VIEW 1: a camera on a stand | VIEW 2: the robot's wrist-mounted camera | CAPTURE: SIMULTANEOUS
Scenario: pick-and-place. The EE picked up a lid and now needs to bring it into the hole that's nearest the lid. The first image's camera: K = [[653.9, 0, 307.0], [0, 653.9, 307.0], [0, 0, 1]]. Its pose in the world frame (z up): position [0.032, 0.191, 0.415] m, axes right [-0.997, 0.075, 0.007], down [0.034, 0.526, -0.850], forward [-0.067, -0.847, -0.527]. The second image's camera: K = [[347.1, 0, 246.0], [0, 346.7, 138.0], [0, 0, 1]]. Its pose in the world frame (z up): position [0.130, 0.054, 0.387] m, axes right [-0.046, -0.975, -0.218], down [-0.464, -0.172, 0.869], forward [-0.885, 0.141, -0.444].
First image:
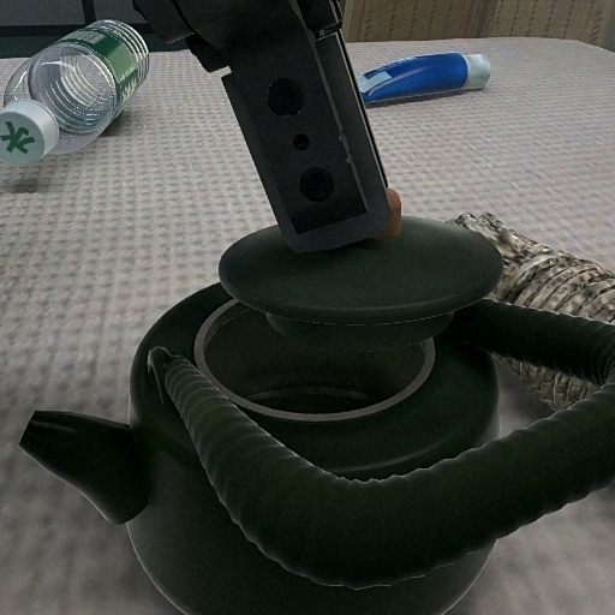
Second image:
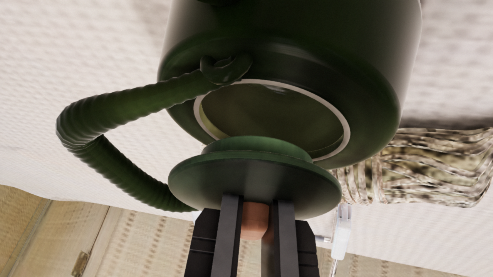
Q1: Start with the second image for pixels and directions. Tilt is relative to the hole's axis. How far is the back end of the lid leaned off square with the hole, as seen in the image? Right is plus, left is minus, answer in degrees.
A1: 7.6°

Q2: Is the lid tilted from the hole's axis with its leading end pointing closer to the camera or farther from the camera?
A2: farther

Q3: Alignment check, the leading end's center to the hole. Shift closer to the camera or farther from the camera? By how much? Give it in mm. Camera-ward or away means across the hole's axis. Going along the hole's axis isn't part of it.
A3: 10 mm closer

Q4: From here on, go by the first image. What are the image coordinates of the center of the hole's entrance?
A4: (314, 340)

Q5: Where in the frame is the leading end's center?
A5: (359, 308)

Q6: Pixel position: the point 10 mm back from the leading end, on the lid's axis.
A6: (358, 267)

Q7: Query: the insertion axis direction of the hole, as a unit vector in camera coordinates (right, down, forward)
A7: [-0.01, 0.85, 0.53]

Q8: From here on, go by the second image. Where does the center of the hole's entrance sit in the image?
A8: (269, 128)

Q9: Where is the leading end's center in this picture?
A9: (256, 163)

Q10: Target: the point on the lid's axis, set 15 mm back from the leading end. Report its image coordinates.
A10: (253, 201)

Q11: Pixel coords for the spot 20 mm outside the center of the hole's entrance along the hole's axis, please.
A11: (257, 179)

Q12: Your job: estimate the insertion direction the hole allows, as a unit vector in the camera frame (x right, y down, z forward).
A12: [0.22, -0.87, 0.44]

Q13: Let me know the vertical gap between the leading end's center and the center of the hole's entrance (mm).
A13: 10

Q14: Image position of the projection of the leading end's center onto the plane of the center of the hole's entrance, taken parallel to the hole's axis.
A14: (261, 139)

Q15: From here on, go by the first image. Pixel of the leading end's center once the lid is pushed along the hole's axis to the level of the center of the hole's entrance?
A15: (356, 345)
